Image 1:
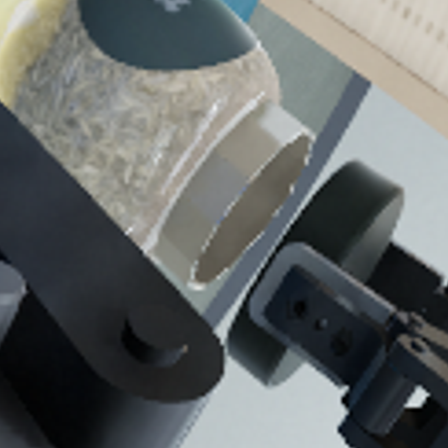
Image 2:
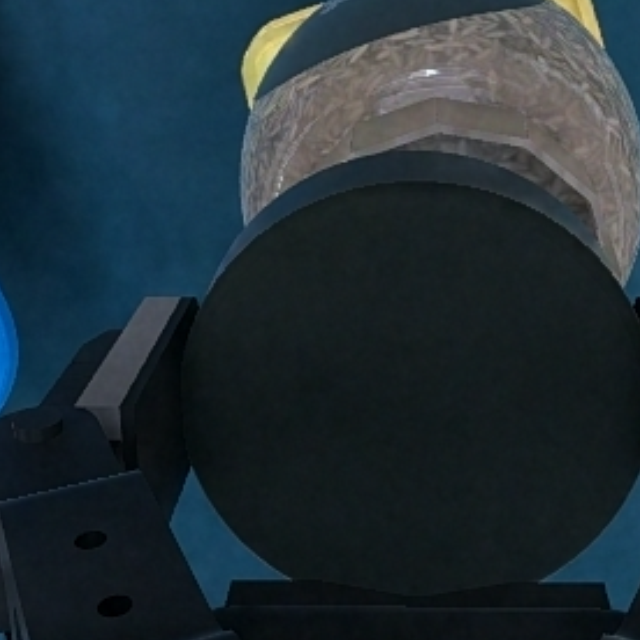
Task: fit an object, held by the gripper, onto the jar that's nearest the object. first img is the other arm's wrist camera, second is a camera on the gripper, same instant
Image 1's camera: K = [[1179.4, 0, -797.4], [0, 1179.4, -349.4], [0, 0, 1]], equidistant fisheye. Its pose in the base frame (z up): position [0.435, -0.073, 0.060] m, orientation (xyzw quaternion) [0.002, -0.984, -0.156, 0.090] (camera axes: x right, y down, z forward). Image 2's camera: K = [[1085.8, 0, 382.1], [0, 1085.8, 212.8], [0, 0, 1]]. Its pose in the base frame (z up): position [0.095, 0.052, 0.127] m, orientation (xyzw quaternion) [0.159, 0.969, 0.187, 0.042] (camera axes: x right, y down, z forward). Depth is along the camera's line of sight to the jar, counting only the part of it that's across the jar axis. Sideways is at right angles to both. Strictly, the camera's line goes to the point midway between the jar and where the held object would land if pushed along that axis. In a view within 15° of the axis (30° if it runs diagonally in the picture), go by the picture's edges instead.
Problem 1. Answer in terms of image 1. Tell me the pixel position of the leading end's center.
(293,257)
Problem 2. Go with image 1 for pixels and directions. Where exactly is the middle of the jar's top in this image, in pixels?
(254,211)
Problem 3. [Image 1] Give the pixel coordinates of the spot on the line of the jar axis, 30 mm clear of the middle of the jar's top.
(321,271)
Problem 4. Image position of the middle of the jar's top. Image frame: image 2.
(450,286)
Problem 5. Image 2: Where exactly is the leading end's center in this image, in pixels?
(414,353)
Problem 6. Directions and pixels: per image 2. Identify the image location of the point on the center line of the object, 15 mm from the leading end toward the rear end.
(415,400)
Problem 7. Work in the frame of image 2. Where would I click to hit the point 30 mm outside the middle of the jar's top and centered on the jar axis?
(457,380)
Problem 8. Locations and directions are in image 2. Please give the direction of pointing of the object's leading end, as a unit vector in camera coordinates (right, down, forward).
[0.02, -0.30, 0.95]
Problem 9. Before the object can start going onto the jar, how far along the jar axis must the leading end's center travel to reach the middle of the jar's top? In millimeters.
21.0 mm
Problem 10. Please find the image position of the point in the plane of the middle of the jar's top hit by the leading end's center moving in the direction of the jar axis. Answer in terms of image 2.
(414,290)
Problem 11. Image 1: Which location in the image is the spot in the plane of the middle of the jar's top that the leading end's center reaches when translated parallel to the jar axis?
(246,215)
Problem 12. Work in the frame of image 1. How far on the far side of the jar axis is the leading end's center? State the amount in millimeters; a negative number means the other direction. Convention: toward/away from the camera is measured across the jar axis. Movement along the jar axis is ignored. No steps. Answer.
-5.6
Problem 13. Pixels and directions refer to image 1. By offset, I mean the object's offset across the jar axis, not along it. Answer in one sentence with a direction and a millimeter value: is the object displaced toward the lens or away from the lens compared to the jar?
It is displaced 5.6 mm toward the lens.
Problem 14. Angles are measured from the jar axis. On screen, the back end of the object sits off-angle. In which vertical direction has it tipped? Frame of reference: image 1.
Up
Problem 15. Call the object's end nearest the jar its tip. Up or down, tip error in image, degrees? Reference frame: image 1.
Down 5°
